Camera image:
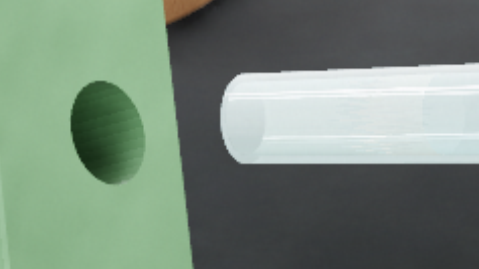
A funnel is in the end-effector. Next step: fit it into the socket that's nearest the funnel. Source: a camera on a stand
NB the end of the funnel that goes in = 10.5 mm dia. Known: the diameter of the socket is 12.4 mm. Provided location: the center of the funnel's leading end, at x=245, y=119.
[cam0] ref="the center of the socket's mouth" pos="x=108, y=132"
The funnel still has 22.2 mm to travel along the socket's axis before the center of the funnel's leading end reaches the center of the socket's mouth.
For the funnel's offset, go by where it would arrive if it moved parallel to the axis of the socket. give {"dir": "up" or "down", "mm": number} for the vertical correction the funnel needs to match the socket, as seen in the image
{"dir": "up", "mm": 3}
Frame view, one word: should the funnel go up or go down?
up
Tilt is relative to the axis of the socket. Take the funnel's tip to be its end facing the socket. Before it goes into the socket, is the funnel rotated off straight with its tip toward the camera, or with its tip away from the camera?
It's rotated with its tip toward the camera.
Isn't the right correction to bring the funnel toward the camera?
No
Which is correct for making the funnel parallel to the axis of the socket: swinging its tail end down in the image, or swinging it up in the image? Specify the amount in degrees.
up, 12°
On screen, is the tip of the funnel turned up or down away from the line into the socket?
up
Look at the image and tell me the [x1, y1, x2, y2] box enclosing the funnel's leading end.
[220, 74, 270, 163]
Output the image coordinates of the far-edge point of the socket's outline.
x=142, y=123
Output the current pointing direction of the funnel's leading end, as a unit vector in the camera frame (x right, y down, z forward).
[-0.84, 0.04, 0.55]
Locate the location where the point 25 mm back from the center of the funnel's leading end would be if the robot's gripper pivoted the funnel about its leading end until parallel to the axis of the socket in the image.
x=413, y=73
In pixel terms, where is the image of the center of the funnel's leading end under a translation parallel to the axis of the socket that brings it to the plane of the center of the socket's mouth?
x=106, y=156
